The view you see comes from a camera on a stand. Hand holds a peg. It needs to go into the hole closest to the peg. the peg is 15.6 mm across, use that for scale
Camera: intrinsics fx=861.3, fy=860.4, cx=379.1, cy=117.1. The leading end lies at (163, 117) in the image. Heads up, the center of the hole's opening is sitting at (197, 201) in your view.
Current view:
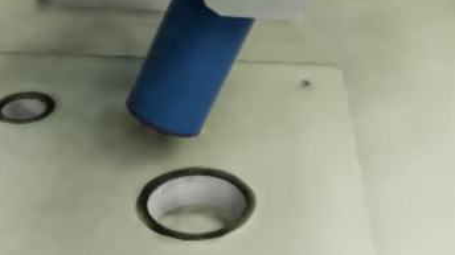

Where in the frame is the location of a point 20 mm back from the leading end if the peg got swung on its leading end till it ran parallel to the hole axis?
(160, 26)

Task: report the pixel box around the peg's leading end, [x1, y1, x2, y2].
[124, 95, 200, 139]

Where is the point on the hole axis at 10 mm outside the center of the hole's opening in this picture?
(196, 159)

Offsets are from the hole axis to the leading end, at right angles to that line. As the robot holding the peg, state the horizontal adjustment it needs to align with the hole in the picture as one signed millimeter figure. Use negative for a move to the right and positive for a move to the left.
-6.2 mm

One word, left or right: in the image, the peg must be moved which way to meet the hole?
right

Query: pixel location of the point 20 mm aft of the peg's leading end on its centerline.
(204, 29)

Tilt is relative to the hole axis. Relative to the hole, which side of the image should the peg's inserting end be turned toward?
Right

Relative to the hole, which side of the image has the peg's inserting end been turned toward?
Left

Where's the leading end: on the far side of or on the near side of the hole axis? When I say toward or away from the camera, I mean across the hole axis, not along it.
Far side

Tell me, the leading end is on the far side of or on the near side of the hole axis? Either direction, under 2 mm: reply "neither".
Far side

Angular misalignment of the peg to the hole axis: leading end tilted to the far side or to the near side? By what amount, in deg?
Near side, 8°

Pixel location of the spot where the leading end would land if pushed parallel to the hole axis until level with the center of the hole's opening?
(164, 162)

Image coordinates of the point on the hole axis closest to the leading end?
(196, 155)
